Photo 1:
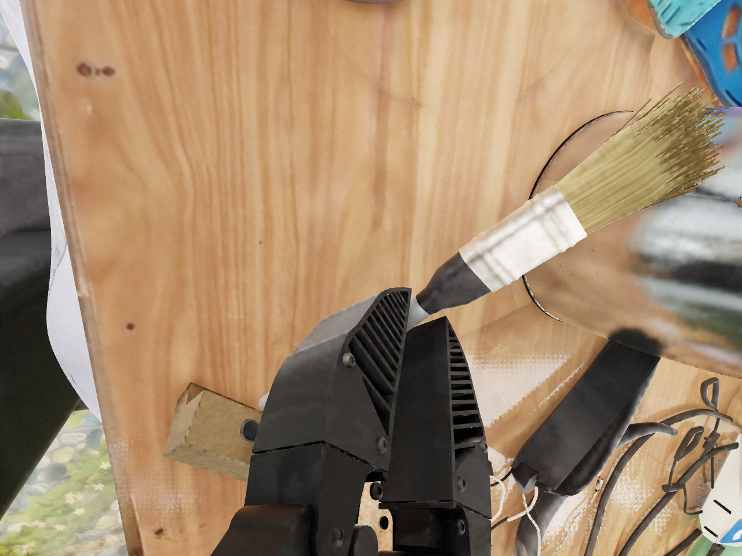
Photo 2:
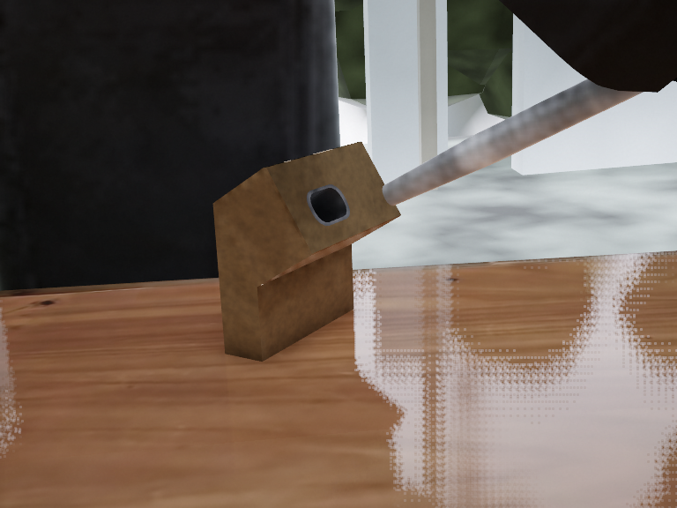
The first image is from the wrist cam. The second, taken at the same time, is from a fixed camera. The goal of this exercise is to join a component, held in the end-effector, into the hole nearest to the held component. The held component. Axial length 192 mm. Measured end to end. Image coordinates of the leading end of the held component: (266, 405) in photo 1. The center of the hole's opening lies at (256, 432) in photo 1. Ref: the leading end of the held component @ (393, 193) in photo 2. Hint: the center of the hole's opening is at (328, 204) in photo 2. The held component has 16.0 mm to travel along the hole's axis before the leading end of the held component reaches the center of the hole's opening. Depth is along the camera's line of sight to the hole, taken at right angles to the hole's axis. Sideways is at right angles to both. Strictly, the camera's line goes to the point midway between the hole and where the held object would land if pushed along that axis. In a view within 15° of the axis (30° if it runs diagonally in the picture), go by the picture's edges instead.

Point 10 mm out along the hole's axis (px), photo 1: (267, 425)
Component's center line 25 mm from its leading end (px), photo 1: (301, 383)
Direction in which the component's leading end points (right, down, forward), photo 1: [-0.74, 0.54, 0.39]
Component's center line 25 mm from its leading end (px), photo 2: (468, 156)
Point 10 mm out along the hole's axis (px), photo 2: (355, 188)
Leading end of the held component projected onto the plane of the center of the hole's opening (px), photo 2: (350, 219)
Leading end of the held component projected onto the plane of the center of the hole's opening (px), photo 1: (249, 417)
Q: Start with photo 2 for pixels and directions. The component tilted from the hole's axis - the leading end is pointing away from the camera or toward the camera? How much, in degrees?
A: 5.1 degrees away
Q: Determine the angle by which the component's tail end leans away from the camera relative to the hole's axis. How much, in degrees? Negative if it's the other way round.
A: -5.1
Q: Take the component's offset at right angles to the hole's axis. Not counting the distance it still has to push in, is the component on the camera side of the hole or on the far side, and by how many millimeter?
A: On the far side, 5.1 mm.
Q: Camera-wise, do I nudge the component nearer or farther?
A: nearer
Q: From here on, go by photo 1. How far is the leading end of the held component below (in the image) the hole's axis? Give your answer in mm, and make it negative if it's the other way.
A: -8.2
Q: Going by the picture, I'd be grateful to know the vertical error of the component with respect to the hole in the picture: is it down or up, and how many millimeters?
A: Up, 8.2 mm
